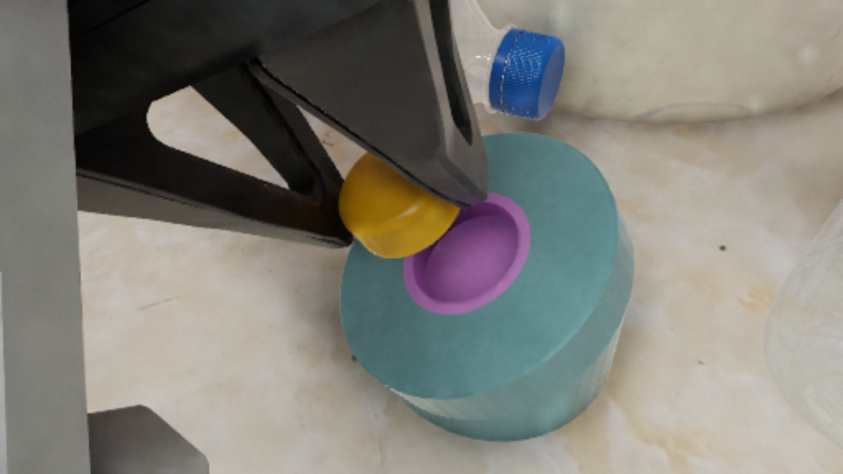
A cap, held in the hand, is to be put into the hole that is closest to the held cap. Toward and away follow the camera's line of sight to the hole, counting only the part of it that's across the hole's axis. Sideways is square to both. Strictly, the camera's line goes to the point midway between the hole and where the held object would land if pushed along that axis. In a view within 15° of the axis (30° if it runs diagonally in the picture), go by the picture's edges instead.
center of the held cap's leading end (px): (410, 205)
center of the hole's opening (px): (463, 250)
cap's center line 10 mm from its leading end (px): (389, 182)
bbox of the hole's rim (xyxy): [412, 202, 518, 303]
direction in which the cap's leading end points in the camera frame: [0.49, 0.51, 0.71]
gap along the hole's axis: 20.8 mm
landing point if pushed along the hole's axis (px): (449, 248)

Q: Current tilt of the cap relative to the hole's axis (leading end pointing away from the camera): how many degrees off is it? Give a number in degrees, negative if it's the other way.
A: 0

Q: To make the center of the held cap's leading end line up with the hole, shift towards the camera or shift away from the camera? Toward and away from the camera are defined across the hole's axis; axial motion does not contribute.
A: towards
